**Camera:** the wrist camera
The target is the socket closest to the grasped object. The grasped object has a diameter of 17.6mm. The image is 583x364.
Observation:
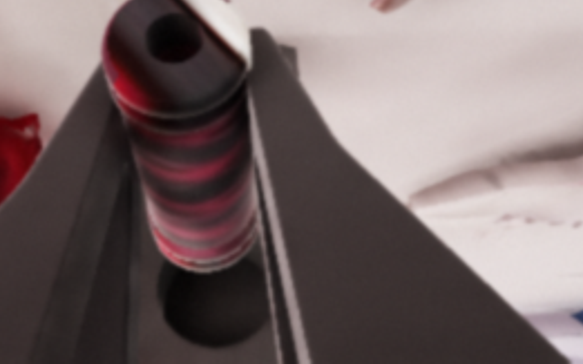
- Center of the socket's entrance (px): (216, 286)
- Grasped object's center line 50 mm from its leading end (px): (177, 57)
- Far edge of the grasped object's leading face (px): (196, 171)
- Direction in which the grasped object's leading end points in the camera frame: [0.06, 0.57, 0.82]
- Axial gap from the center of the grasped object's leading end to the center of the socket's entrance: 14.9 mm
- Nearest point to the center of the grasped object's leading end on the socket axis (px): (210, 252)
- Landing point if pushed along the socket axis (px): (212, 256)
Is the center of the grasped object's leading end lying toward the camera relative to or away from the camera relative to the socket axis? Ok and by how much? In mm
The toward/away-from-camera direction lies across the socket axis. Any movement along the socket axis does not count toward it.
Away, 5.5 mm
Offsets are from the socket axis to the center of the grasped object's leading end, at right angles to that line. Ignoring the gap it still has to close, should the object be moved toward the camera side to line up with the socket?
Yes
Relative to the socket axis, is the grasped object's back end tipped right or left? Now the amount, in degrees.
Right, 0.3 deg
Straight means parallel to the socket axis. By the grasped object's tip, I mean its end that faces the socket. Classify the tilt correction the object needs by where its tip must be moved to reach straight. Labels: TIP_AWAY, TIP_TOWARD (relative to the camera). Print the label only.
TIP_TOWARD
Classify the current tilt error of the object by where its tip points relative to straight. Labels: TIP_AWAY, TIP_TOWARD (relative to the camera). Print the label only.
TIP_AWAY
